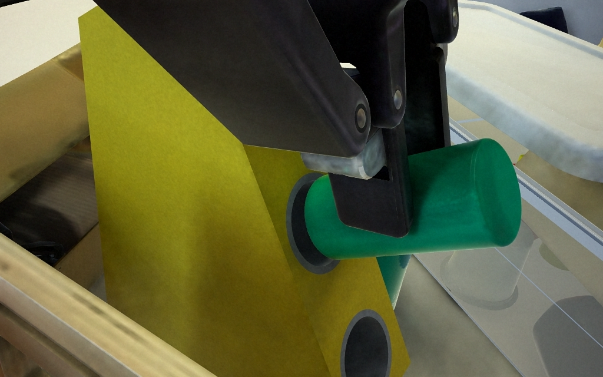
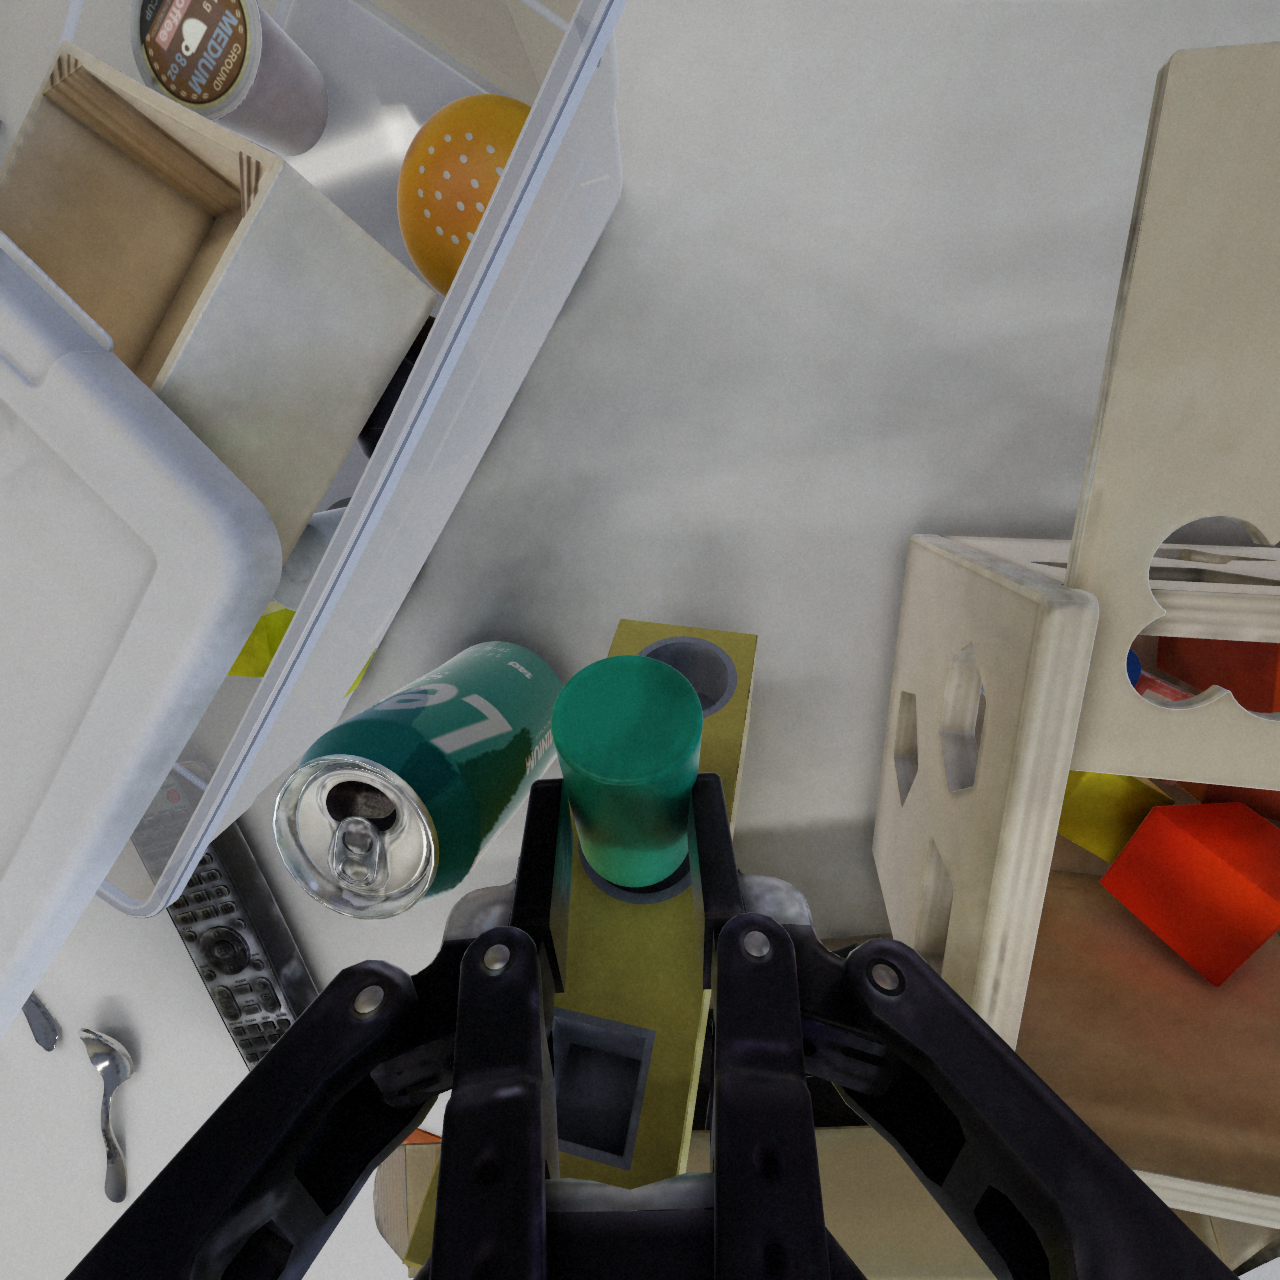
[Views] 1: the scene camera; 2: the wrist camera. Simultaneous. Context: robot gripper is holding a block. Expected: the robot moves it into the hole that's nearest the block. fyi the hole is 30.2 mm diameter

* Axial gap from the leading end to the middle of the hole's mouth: 5 mm
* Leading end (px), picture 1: (332, 217)
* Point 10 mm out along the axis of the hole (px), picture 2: (641, 820)
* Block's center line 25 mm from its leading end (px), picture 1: (392, 207)
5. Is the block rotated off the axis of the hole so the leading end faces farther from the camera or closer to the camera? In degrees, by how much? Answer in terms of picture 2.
5° farther
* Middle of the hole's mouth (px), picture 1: (319, 222)
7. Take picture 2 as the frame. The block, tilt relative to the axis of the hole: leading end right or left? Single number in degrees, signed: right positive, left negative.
-1
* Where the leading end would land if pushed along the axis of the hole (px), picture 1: (321, 218)
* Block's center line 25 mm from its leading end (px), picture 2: (632, 791)
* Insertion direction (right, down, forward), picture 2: [0.06, 0.67, 0.74]
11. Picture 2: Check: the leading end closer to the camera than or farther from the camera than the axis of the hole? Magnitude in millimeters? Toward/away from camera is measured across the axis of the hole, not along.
0 mm
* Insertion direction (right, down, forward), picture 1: [-0.77, 0.11, 0.63]
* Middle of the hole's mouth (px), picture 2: (644, 837)
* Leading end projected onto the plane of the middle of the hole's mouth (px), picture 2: (637, 840)
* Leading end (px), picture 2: (635, 831)
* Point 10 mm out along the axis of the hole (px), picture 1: (342, 220)
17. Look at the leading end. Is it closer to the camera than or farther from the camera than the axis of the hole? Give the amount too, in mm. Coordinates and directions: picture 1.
1 mm farther
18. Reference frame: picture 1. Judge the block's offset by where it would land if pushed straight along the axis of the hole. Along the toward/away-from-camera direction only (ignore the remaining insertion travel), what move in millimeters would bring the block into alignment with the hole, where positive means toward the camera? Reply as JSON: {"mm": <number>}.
{"mm": 1}
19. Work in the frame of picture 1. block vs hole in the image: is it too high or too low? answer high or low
high
